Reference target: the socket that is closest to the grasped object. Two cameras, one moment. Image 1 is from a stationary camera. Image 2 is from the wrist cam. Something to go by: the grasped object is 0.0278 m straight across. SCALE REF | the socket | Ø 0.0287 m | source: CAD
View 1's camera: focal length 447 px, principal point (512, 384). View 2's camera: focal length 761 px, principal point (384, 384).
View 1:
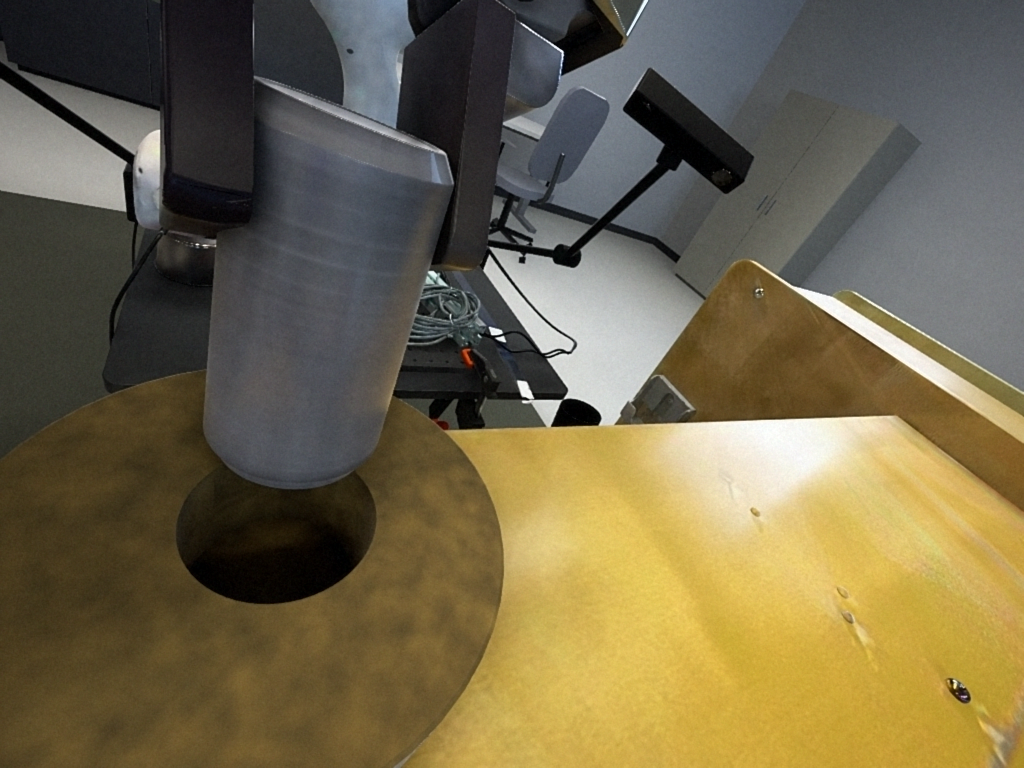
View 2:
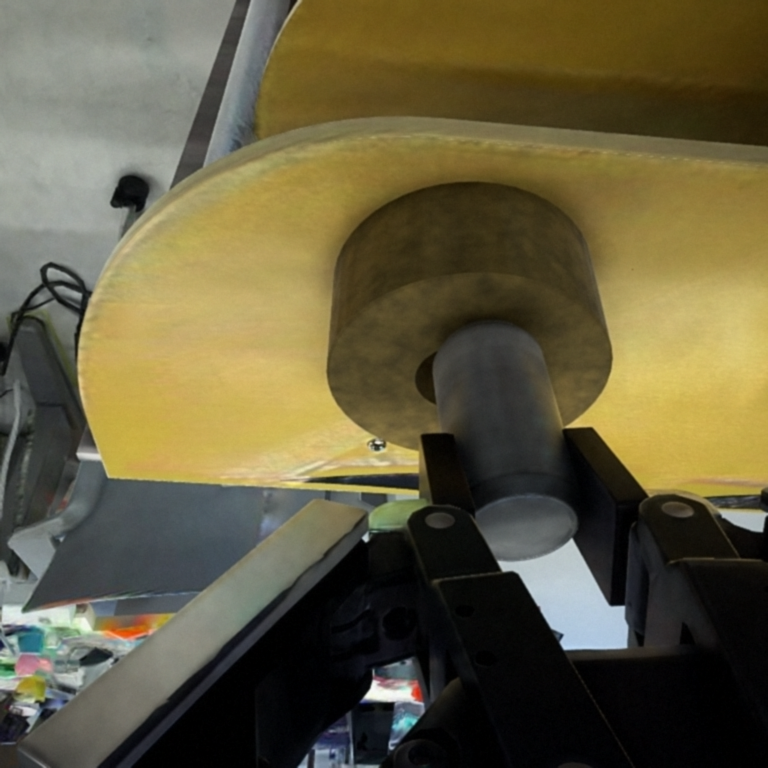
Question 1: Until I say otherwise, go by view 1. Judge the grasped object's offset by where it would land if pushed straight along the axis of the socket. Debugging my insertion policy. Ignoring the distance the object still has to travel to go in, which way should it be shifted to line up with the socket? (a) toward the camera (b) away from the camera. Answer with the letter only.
a
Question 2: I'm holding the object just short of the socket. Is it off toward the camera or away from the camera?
It's off away from the camera.
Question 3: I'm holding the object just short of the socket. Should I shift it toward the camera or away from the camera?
I should shift it toward the camera.
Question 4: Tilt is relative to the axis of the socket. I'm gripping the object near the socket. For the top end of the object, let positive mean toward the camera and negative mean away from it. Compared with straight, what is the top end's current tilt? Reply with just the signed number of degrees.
-8
